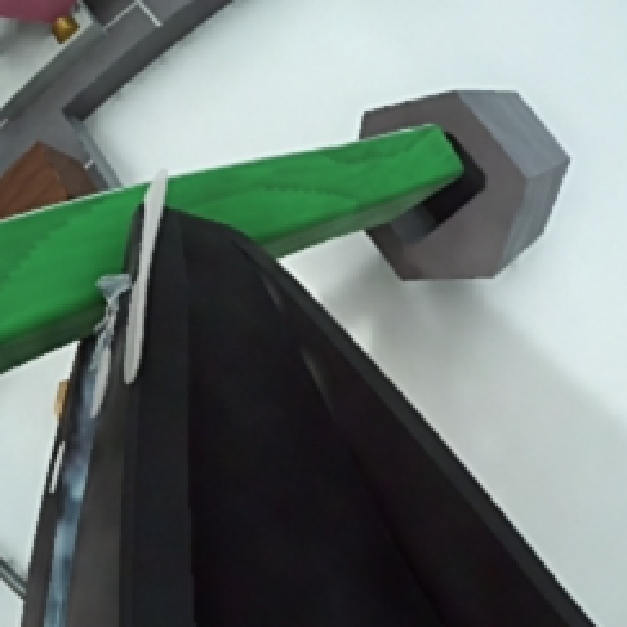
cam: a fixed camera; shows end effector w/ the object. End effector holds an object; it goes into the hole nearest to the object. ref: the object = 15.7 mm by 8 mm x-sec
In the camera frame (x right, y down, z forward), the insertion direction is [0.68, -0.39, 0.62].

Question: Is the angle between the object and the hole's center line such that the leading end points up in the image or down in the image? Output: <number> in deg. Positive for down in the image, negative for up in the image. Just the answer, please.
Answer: 1.3

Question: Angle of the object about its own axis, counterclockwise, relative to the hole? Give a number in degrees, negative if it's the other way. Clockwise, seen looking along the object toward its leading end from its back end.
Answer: -8.2

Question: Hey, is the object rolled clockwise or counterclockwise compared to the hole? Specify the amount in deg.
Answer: Clockwise, 8.2 degrees

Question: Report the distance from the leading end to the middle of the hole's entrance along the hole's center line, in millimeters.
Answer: 5 mm

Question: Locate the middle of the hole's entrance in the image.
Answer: (427, 191)

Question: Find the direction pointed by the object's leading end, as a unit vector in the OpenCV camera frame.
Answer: [0.70, -0.37, 0.61]

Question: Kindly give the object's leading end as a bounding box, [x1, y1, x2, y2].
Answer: [359, 119, 469, 224]

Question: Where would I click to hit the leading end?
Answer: (411, 174)

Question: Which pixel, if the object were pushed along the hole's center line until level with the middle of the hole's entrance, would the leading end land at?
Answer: (426, 169)

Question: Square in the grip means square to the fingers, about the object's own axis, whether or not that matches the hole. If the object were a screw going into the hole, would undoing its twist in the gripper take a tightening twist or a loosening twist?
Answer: It would take a loosening twist of 8.3 degrees.

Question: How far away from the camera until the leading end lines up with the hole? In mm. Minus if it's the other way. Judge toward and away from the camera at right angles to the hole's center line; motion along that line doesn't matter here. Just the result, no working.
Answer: 1

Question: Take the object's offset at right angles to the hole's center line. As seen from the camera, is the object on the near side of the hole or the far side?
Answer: near
